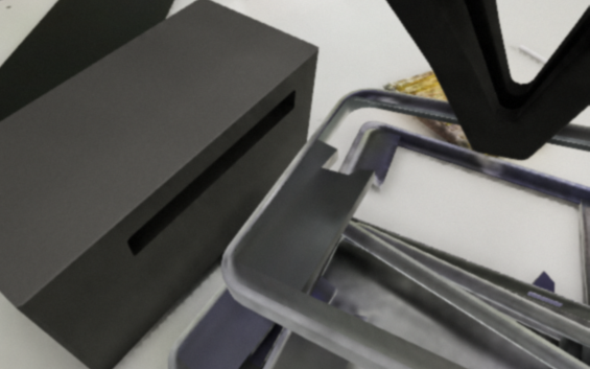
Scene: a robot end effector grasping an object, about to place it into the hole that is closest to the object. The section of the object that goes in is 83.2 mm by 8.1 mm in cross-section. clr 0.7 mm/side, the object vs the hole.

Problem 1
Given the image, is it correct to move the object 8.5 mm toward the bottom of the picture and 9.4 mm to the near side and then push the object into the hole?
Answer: Not yet. That move goes the wrong way. Swing the object's rear end 11 deg toward the bottom of the picture and 7 deg to the far side, pivoting on its leading end. Roll it 2 deg clockwise, as seen from its rear end. Move the object 8.5 mm toward the bottom of the picture and 9.4 mm to the far side. Then slide it straight in.
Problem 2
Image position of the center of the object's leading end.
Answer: (290, 172)
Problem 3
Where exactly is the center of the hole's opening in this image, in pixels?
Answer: (223, 163)
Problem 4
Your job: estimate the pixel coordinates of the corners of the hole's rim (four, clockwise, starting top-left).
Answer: (126, 240), (295, 88), (294, 107), (134, 256)
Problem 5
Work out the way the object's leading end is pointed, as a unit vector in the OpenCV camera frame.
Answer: [-0.82, -0.30, 0.49]
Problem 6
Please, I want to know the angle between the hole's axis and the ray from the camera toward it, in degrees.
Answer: 62 deg
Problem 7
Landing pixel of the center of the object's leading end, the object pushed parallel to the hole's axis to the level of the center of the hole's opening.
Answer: (224, 134)
